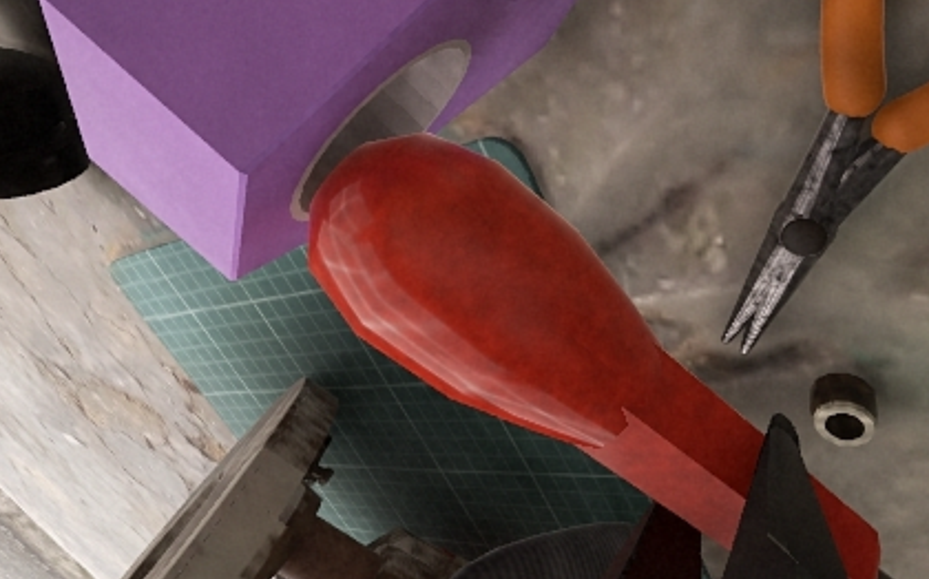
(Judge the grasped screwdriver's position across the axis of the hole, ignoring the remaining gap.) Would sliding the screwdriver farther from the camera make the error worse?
No
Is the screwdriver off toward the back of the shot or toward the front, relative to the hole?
Toward the front
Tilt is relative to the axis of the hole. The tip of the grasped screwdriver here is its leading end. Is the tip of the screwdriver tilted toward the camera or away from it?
toward
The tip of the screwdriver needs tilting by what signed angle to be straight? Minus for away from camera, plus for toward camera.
-3°
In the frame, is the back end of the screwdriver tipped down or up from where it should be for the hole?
up
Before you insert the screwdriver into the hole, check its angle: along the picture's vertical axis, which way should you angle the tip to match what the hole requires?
Up
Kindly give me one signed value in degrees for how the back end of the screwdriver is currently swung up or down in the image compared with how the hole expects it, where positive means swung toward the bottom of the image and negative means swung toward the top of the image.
-5°
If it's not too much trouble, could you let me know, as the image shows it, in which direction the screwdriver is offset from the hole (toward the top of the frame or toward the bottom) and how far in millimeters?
Toward the bottom of the frame, 10.6 mm
